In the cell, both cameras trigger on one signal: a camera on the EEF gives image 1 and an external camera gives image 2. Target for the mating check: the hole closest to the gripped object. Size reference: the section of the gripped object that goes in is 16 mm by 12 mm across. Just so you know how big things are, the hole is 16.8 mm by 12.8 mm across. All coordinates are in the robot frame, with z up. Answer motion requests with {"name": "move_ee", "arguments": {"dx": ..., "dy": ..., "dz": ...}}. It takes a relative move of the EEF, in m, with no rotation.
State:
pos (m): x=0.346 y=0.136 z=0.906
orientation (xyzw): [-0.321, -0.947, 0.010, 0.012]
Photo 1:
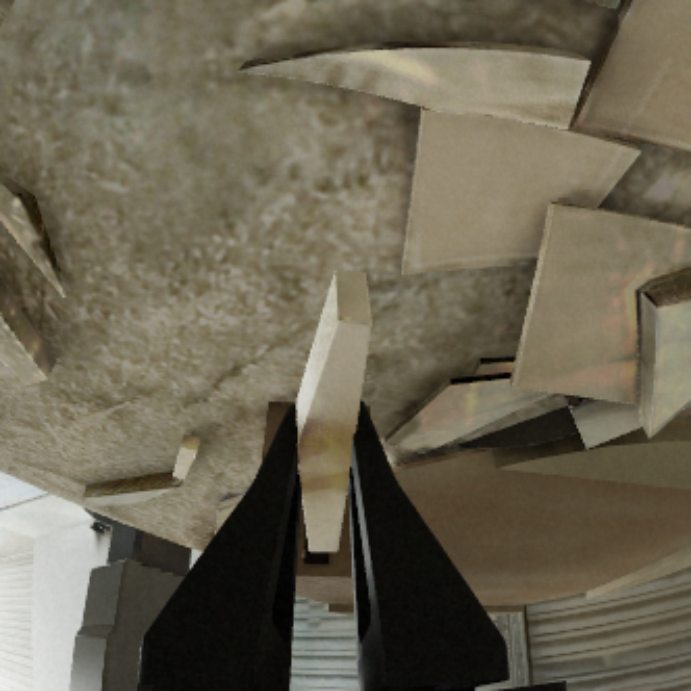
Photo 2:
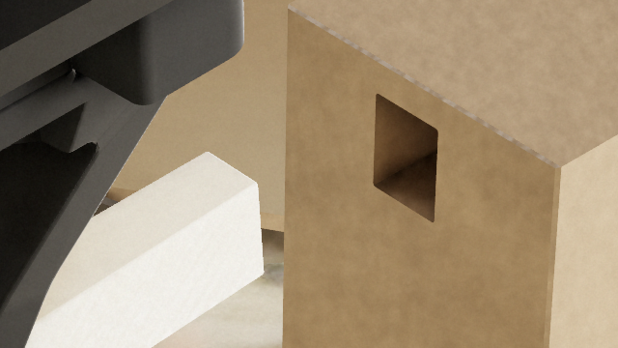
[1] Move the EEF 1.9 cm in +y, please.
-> {"name": "move_ee", "arguments": {"dx": 0.000, "dy": 0.019, "dz": 0.000}}
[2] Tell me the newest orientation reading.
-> [-0.321, -0.947, 0.010, 0.012]
